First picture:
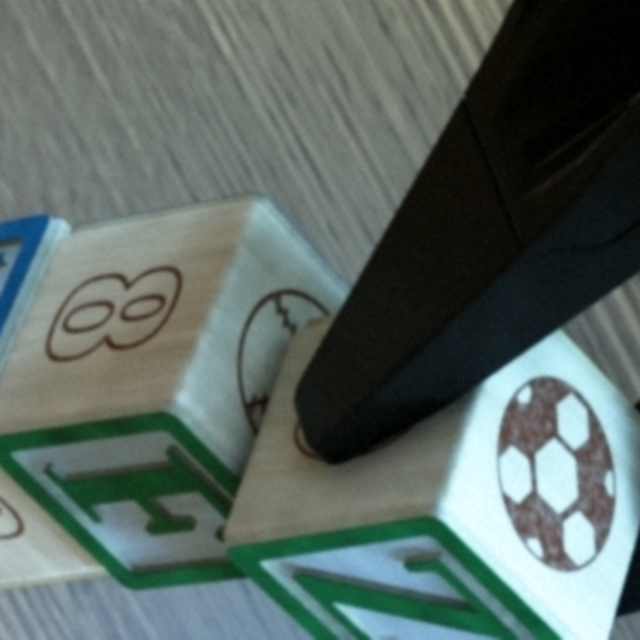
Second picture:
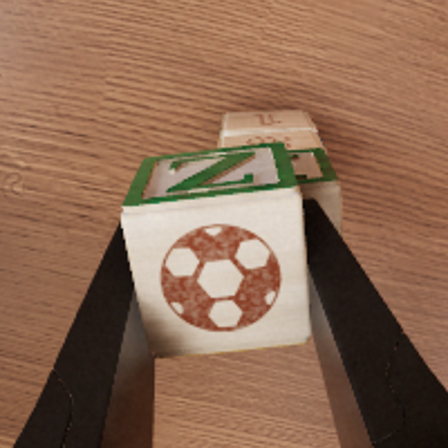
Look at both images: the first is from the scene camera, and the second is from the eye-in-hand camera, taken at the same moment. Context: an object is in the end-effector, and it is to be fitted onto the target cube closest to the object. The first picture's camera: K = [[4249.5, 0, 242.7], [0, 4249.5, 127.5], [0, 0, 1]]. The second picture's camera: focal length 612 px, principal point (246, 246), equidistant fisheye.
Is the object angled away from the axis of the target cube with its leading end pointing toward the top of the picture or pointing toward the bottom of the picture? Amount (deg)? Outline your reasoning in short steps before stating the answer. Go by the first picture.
Leading end at (336, 510)
20 mm back along its center line: (483, 486)
If it were straight, that would be at (483, 489)
The difference has a component of 3.3 px toward the top of the picture
At about 9.65 px/mm, that's 3.3 / 9.65 = 0.3 mm
Its back end leans asin(0.3 / 20) = 1° that way, so its leading end points toward the bottom of the picture
=> Down, 1 degree

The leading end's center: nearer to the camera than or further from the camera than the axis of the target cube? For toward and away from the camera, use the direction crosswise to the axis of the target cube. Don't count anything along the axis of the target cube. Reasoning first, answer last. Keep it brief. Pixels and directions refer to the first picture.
The first picture: leading end at (336, 510), target cube at (297, 378)
The second picture: leading end at (222, 215), target cube at (277, 250)
Let g be the gap along the axis, d the offset away from the first picture's camera, and s the offset downward in the first picture
s ≈ 14.5 mm
In the first picture it looks 1.7 mm out along the axis: 0.77 g + 0.64 d - 0.01 s = 1.7
In the second picture it looks -10.3 mm across the axis (right is positive): -0.79 d - 0.61 s = -10.3
Solving: g = 0.9 mm, d = 1.8 mm
=> Further

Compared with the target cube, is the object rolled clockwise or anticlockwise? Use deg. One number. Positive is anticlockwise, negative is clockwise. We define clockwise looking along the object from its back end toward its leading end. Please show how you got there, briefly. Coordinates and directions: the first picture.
Across its leading end, its midline runs from (297, 626) to (373, 398)
Matched to the target cube, that would run from (295, 624) to (375, 400)
So it's rolled about 1° anticlockwise
=> +1
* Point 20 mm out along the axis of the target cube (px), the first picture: (443, 354)
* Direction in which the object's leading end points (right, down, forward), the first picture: [-0.75, 0.18, 0.63]
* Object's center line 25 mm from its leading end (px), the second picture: (220, 268)
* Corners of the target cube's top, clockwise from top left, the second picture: (201, 192), (342, 179), (345, 304), (217, 315)
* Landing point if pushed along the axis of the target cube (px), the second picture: (222, 214)
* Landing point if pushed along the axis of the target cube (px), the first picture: (329, 511)

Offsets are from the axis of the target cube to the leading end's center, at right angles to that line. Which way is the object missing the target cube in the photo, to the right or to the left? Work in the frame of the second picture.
It's missing it to the left.

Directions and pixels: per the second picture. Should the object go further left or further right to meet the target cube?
right
